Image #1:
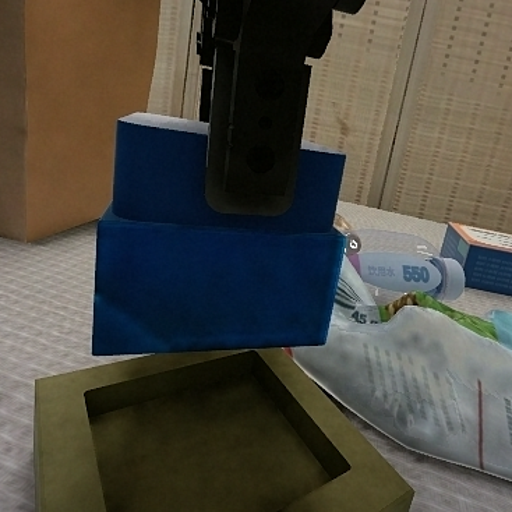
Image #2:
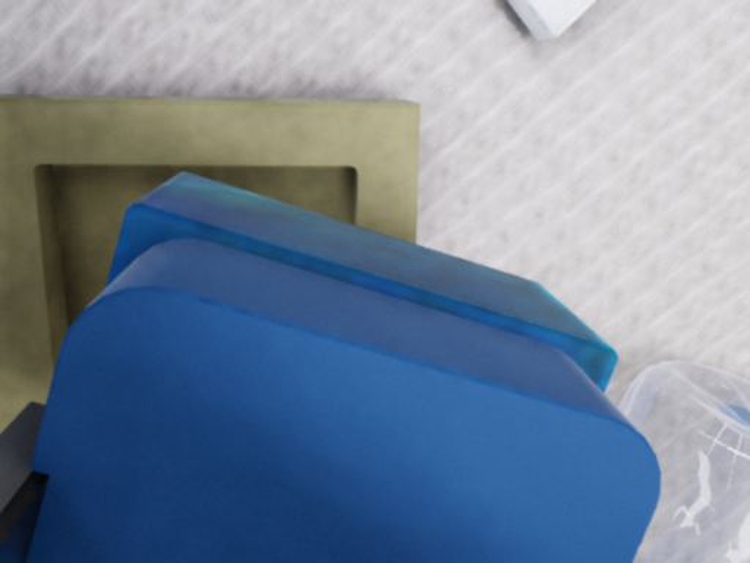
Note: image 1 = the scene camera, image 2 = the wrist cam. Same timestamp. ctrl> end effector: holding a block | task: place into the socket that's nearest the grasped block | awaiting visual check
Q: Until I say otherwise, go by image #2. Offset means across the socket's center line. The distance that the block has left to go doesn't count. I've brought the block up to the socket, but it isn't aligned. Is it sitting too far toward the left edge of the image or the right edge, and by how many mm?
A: The right edge, 24 mm

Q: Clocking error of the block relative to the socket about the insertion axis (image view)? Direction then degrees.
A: CW 17.6 deg

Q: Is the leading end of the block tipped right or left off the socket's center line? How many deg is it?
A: 0.2 deg left

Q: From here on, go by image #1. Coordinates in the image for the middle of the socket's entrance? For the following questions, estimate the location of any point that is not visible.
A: (212, 428)

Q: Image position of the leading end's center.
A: (212, 295)

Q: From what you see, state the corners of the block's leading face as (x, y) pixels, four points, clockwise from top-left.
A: (124, 257), (277, 262), (327, 345), (90, 356)

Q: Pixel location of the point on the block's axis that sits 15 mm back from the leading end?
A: (216, 256)

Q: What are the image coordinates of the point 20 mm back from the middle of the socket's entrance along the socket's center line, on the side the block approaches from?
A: (221, 375)

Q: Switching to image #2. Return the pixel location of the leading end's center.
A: (310, 402)

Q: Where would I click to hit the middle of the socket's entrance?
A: (204, 318)

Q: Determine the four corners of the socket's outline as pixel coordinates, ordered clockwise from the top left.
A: (33, 163), (357, 166), (355, 454), (61, 459)

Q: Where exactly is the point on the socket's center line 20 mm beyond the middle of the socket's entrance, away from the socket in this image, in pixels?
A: (189, 349)

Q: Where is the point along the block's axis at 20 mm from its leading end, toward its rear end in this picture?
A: (310, 454)

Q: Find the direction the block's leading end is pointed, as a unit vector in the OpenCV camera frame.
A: [-0.07, -0.24, 0.97]

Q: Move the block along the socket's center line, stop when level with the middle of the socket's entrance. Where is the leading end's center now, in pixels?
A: (312, 337)

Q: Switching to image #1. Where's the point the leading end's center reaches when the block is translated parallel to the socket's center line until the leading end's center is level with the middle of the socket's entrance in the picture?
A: (200, 379)

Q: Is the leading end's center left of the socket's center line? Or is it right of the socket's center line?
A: left

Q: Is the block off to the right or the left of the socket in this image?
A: The left
